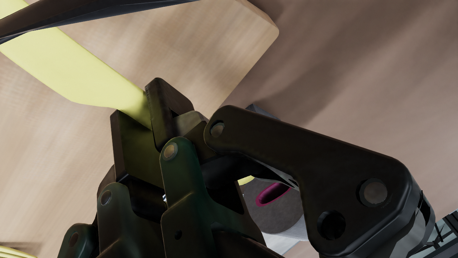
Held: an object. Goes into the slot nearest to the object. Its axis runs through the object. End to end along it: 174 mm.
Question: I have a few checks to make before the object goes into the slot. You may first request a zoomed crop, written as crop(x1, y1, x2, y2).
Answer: crop(200, 140, 300, 240)
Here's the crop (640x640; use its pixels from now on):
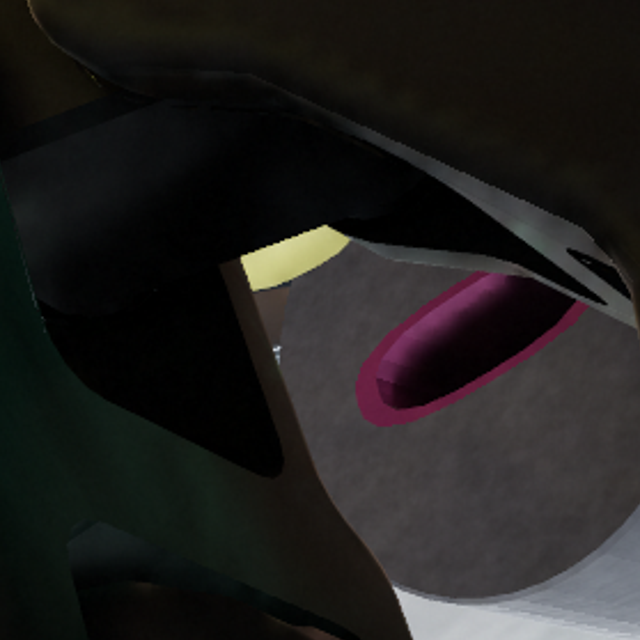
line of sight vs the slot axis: 38°

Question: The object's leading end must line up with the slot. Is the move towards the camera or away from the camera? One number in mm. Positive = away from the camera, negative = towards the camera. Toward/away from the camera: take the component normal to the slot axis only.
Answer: -3

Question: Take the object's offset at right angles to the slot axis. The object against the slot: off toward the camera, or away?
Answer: away

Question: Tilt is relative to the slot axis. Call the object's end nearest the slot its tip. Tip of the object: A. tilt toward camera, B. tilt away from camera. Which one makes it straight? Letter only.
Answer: A
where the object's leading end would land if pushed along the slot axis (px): (454, 309)
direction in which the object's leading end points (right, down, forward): [0.55, 0.46, 0.70]
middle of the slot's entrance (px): (476, 329)
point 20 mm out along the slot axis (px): (346, 285)
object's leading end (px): (309, 259)

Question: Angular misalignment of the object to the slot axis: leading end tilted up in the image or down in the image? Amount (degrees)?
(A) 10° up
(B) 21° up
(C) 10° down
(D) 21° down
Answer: C
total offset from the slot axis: 4 mm
